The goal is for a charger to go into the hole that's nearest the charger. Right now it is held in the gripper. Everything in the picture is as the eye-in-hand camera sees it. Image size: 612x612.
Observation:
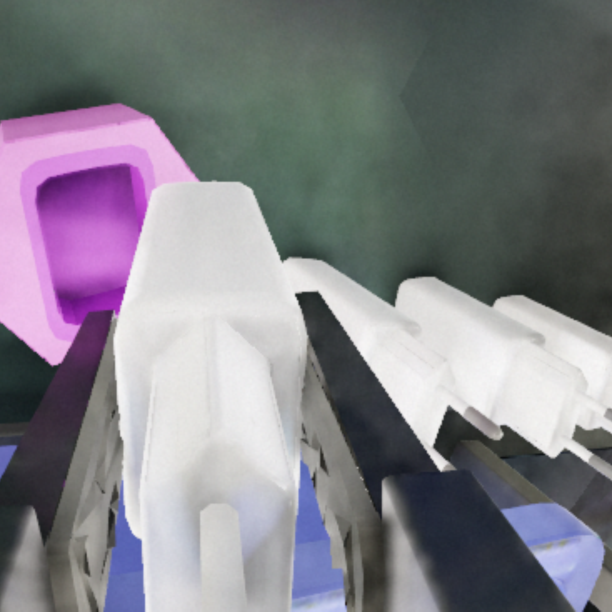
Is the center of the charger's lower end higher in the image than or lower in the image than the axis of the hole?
Higher

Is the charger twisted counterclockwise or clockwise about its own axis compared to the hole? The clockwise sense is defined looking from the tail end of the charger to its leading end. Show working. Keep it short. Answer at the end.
Across its leading end, its midline runs from [151, 261] to [253, 260]
Matched to the hole, that would run from [151, 265] to [253, 255]
So it's rolled about 5° clockwise
Final answer: Clockwise

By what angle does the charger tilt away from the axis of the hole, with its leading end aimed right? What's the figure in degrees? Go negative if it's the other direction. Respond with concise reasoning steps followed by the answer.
Leading end at [202, 260]
50 mm back along its center line: [209, 412]
If it were straight, that would be at [332, 394]
The difference has a component of 114.7 px left
At about 6.38 px/mm, that's 114.7 / 6.38 = 18.0 mm
Its tail end leans asin(18.0 / 50) = 21° that way, so its leading end points right
Final answer: 21

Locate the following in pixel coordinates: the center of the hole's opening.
[100, 246]

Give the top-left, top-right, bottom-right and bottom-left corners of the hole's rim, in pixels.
[30, 179], [140, 158], [160, 302], [61, 330]

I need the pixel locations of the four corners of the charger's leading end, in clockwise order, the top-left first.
[148, 181], [255, 179], [251, 333], [154, 334]

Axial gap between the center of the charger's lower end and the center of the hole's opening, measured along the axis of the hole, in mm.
25.6 mm

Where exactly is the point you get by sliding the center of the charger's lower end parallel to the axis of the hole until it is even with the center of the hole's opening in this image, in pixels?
[168, 225]

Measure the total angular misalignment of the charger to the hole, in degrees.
21
